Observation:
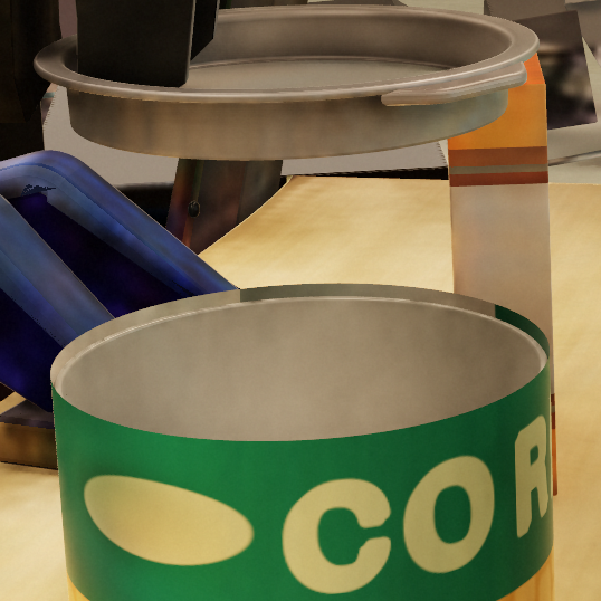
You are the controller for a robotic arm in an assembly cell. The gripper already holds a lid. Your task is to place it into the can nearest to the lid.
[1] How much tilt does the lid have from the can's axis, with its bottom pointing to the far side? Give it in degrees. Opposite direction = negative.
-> -1
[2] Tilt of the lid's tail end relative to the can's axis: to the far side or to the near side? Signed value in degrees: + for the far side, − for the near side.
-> 1
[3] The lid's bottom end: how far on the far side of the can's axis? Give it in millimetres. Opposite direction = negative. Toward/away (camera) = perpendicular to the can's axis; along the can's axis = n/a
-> 4.9
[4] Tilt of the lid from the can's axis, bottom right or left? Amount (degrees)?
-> 0°
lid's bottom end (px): [288, 111]
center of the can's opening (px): [301, 367]
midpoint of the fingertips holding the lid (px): [73, 100]
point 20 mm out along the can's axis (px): [294, 220]
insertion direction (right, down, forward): [0.04, 0.97, 0.26]
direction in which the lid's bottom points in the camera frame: [0.03, 0.97, 0.25]
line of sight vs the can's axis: 72°
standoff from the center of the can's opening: 33.3 mm
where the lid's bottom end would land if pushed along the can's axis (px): [301, 356]
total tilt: 1°
